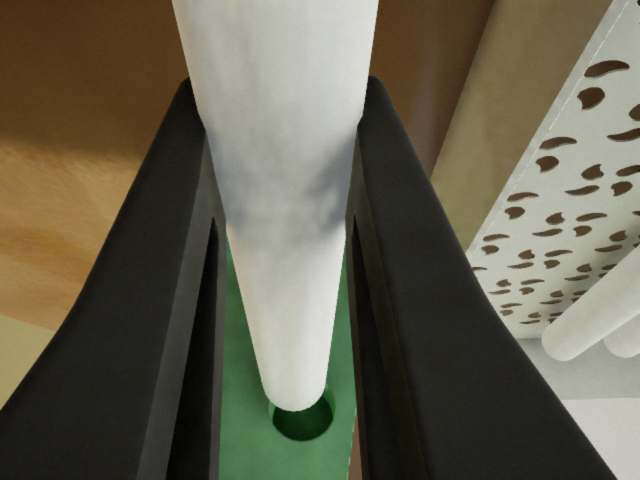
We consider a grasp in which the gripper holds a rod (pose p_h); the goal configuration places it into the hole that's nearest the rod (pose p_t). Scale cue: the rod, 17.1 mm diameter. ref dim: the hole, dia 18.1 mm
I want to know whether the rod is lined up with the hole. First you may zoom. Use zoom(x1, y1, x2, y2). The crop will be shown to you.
zoom(190, 280, 380, 470)
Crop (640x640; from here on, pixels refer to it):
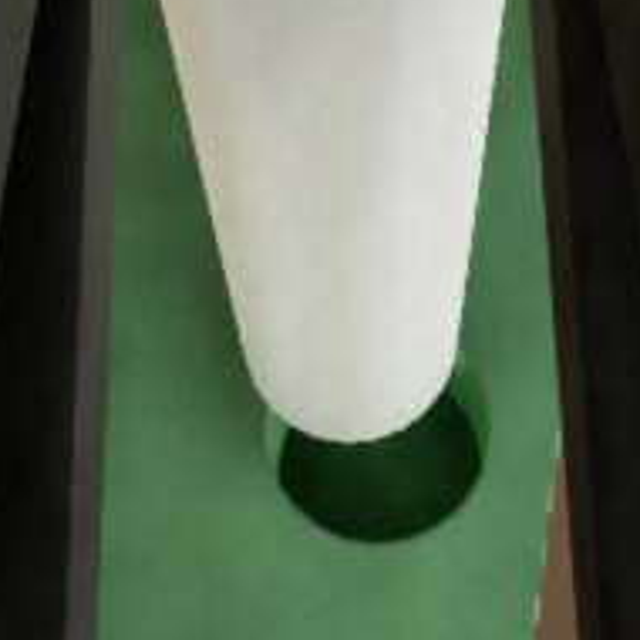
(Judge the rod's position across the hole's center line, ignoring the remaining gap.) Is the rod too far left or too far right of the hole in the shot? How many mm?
Left, 2 mm
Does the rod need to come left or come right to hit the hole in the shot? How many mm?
Right, 2 mm
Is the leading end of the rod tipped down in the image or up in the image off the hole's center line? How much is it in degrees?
1° down
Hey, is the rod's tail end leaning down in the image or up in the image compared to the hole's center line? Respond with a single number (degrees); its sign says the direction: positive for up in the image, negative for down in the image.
1
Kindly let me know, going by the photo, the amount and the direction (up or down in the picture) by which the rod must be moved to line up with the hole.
Down, 7 mm
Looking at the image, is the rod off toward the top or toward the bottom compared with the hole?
It's off toward the top of the image.
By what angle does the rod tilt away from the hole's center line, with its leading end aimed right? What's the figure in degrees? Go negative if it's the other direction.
-1
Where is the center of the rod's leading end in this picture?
(350, 334)
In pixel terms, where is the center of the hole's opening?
(377, 426)
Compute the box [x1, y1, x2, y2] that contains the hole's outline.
[264, 314, 490, 543]
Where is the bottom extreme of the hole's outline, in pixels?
(376, 543)
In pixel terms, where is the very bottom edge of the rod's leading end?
(348, 442)
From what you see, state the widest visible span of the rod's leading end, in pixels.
215
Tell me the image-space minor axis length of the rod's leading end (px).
211
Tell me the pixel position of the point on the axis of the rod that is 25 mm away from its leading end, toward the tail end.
(346, 254)
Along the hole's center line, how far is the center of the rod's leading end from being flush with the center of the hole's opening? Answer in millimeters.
Unclear when looking along the axis: about 0 to 20 mm. A side view would help.
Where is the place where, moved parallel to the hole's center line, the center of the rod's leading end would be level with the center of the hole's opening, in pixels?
(351, 344)
